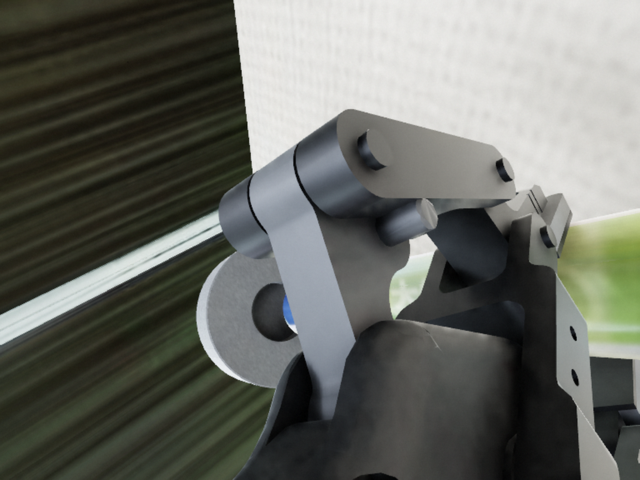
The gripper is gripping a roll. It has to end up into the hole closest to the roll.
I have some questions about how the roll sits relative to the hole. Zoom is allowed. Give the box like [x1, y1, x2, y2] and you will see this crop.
[150, 180, 370, 400]
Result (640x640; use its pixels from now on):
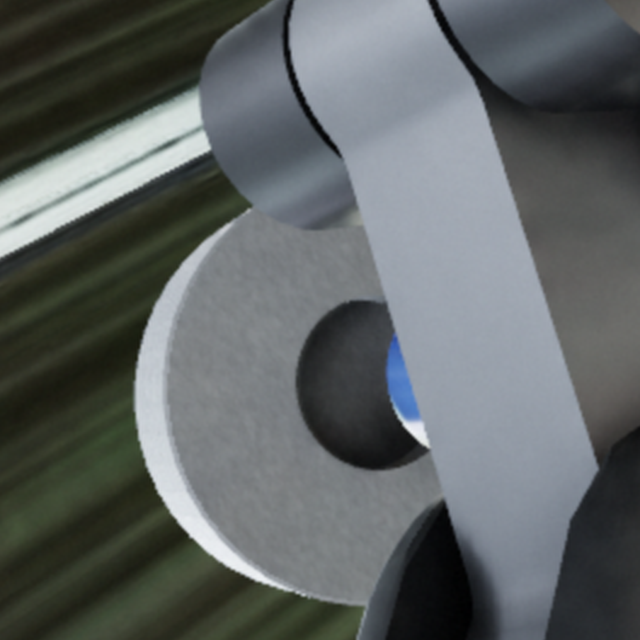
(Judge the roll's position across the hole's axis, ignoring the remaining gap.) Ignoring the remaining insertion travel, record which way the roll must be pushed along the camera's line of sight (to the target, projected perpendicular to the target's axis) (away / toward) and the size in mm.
Toward, 18 mm
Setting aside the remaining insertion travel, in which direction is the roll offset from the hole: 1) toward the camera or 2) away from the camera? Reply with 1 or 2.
2
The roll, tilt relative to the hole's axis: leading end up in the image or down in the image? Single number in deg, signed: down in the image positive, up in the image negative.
-2
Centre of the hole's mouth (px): [380, 381]
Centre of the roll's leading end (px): [462, 371]
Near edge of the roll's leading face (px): [384, 383]
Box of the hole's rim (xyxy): [295, 294, 459, 470]
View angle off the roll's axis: 25°
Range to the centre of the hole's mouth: 29.8 cm
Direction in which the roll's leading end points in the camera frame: [-0.44, 0.16, 0.88]
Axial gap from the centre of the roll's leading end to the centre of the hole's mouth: 5 mm
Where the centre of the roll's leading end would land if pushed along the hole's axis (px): [453, 372]
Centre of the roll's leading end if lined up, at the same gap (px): [387, 380]
